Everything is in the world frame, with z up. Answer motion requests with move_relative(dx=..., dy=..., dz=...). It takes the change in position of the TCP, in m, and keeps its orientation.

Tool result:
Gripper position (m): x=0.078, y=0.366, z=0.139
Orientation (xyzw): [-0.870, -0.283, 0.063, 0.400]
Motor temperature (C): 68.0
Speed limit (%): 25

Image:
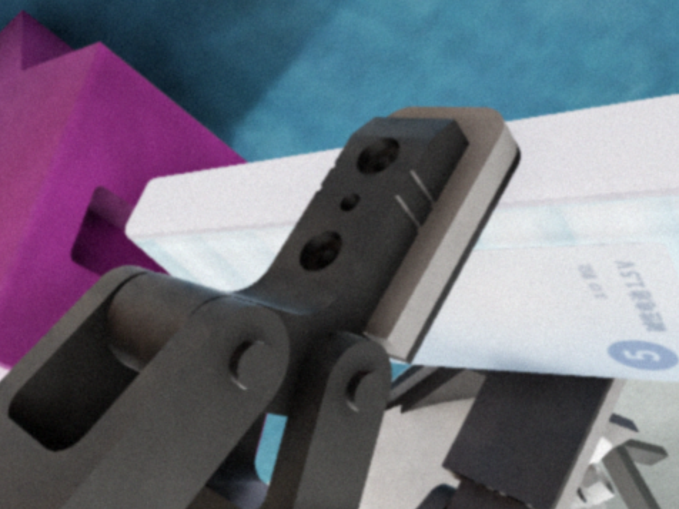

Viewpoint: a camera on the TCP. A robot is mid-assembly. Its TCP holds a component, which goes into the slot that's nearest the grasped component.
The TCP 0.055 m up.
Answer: move_relative(dx=0.000, dy=0.000, dz=0.055)
